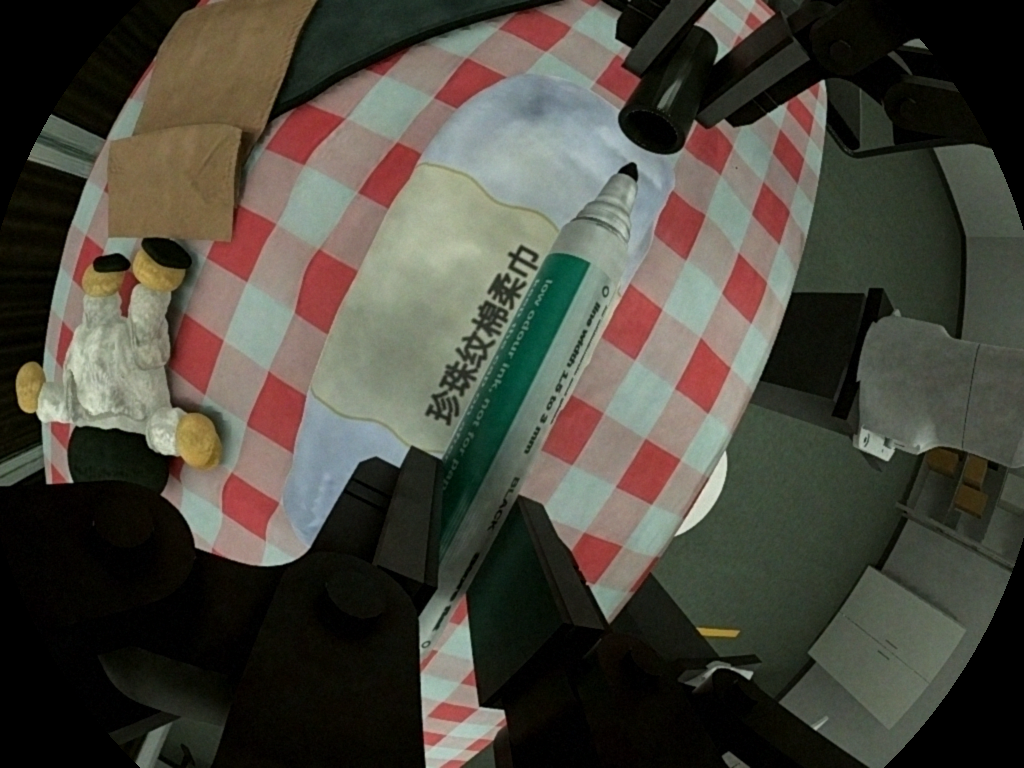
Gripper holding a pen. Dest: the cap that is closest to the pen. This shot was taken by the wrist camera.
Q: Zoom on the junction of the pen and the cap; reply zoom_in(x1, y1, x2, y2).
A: zoom_in(530, 60, 700, 230)
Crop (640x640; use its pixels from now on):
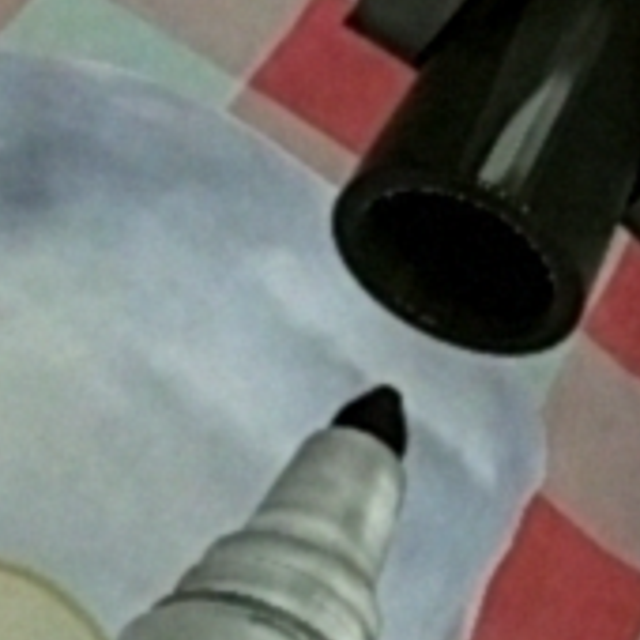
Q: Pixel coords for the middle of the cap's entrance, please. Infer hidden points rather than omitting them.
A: (454, 268)
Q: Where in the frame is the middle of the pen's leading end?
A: (389, 392)
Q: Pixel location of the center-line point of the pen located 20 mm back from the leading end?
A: (286, 607)
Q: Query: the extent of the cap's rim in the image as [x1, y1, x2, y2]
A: [356, 191, 553, 339]
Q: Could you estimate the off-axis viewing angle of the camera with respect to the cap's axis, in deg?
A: 50°
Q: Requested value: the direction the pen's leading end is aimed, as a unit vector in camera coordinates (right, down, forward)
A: [0.45, -0.89, 0.09]
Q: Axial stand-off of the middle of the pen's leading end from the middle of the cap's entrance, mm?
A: 4.4 mm
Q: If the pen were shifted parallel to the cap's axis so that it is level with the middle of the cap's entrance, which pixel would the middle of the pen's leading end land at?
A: (412, 347)
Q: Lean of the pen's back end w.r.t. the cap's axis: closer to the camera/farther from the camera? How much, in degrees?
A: closer, 10°
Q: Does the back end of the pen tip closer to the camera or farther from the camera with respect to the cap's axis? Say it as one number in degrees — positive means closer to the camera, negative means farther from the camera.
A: 10
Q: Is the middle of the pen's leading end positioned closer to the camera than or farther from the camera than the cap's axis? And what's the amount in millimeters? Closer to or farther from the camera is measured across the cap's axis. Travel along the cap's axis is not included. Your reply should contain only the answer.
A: farther, 9.9 mm
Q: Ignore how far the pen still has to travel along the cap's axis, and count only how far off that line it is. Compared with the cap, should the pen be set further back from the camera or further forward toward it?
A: Further forward
